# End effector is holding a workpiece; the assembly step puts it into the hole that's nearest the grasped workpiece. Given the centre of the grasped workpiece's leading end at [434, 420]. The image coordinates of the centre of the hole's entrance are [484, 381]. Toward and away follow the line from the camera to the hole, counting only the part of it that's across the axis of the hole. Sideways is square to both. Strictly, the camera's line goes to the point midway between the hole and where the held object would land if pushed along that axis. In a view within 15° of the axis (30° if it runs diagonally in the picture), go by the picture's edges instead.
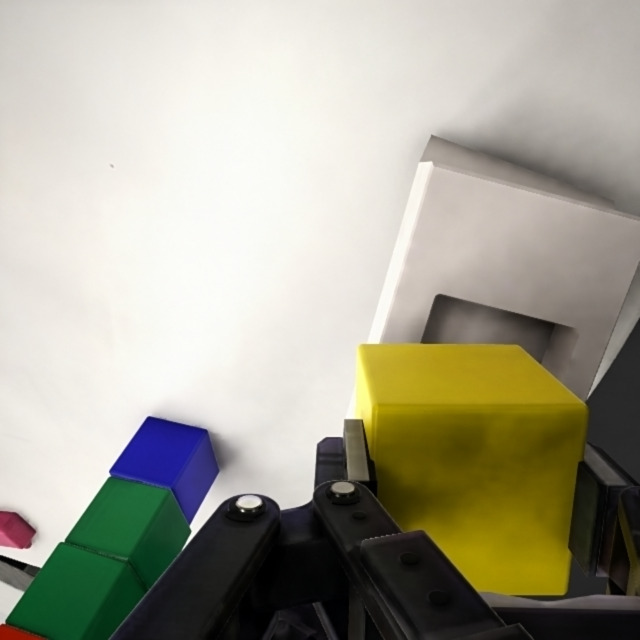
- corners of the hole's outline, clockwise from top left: [435, 292], [581, 329], [530, 464], [392, 430]
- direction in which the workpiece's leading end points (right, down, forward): [0.01, -0.24, 0.97]
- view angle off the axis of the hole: 24 degrees
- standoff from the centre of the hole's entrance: 20 mm
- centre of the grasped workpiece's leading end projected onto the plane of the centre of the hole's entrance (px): [424, 397]
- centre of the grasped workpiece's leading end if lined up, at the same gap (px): [501, 403]

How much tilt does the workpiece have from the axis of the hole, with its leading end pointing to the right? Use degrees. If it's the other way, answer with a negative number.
-1

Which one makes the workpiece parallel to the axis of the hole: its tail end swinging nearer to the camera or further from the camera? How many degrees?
0 degrees

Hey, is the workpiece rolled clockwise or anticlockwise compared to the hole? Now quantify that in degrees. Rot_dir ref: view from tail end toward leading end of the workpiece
14 degrees anticlockwise
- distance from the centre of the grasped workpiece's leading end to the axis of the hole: 21 mm
